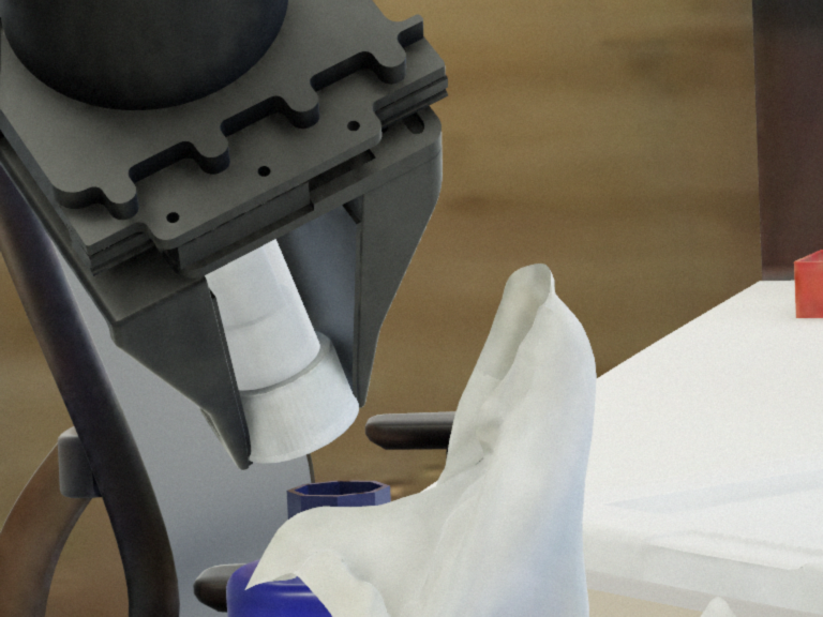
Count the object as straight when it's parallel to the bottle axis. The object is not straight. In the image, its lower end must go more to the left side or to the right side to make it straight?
left

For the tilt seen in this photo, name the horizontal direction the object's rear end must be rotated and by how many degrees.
Right, 18°

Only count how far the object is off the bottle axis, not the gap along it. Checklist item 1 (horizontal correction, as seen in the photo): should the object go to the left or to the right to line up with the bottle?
Right

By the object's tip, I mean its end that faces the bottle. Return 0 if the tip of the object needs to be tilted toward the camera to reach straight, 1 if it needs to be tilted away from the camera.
0

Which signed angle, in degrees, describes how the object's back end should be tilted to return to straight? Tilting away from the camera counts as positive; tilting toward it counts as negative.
+19°

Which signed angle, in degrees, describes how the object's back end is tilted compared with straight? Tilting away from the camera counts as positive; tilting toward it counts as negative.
-19°

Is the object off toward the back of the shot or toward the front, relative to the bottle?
Toward the back
